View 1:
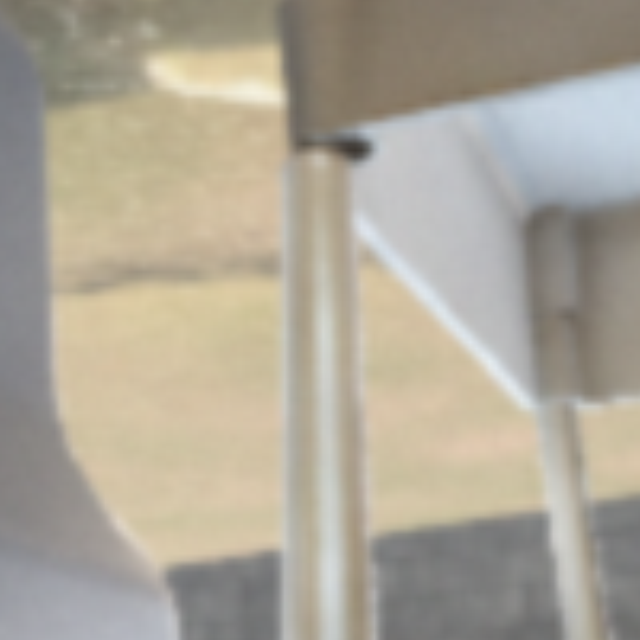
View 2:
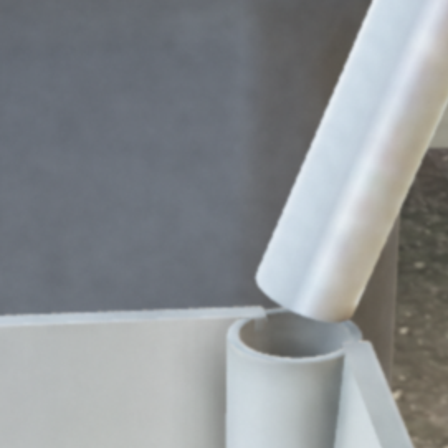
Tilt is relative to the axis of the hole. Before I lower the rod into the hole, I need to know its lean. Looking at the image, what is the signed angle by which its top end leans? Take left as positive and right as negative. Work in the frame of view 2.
-20°

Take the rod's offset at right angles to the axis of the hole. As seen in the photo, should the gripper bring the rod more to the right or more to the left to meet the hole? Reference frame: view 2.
It should bring it more to the left.

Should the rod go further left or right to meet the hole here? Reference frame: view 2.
left

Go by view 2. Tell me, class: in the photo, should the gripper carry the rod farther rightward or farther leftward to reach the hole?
It should carry it farther leftward.

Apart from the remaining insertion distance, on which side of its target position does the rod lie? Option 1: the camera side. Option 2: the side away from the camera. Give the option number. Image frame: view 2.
2

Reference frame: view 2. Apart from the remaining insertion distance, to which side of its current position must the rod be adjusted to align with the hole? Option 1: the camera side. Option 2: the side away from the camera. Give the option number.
1
